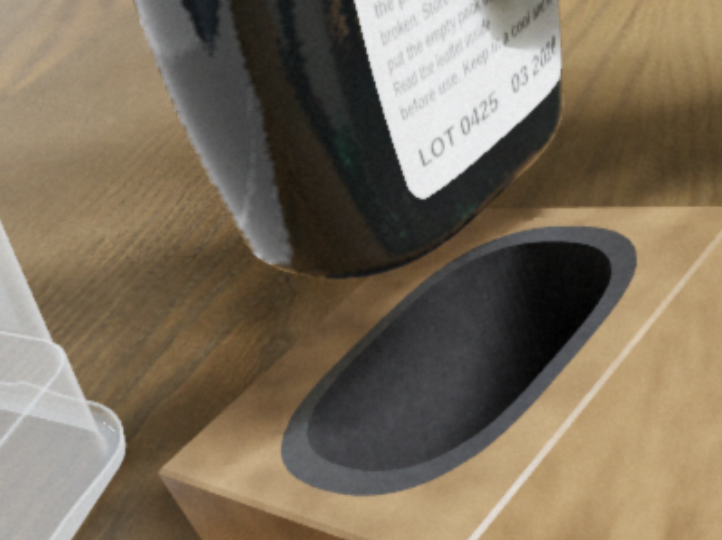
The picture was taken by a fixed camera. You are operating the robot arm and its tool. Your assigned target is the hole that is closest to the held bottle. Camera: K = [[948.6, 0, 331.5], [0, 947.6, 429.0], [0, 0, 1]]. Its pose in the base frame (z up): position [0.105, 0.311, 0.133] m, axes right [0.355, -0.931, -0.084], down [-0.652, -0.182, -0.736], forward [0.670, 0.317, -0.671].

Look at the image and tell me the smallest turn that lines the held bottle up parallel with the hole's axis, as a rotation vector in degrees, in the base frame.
[-8, 2, -1]
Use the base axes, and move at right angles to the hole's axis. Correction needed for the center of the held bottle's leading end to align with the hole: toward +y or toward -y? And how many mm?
+y, 2.4 mm
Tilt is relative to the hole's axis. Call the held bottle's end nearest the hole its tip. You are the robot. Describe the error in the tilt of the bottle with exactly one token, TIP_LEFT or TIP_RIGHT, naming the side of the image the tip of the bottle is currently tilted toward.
TIP_LEFT
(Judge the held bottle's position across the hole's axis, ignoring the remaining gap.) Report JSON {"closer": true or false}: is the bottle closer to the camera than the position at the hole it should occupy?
{"closer": true}
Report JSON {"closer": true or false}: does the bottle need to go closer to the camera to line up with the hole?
{"closer": false}
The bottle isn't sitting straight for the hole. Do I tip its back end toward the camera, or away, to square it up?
Away
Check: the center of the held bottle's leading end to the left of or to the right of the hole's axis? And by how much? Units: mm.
Right, 1.5 mm
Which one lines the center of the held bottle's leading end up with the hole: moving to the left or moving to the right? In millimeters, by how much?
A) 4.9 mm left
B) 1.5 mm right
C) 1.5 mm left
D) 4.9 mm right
C
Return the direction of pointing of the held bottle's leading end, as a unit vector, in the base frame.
[0.03, -0.19, -0.98]
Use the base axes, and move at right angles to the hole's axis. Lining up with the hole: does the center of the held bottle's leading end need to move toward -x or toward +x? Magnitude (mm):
+x, 1.7 mm
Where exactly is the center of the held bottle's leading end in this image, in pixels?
(412, 187)
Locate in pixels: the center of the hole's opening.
(460, 343)
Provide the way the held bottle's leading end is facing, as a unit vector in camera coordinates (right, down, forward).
[0.27, 0.74, 0.62]
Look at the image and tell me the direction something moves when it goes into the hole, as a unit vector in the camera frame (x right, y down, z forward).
[0.38, 0.76, 0.53]
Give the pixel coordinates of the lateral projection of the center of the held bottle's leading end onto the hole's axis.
(398, 185)
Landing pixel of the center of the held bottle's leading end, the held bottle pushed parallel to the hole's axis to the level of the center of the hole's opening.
(473, 348)
